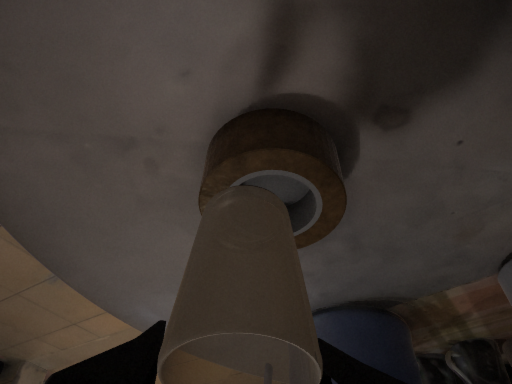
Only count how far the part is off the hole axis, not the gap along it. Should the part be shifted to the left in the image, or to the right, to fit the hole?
It should be shifted to the right.
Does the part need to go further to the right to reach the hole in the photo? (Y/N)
Y
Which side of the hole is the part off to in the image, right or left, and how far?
Left, 16.6 mm
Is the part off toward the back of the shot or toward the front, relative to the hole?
Toward the front
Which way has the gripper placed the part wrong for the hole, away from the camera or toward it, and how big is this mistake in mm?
Toward the camera, 5.2 mm.
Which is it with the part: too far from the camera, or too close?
Too close to the camera, 5.2 mm.
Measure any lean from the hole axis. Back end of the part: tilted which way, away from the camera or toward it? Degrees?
Toward the camera, 7°
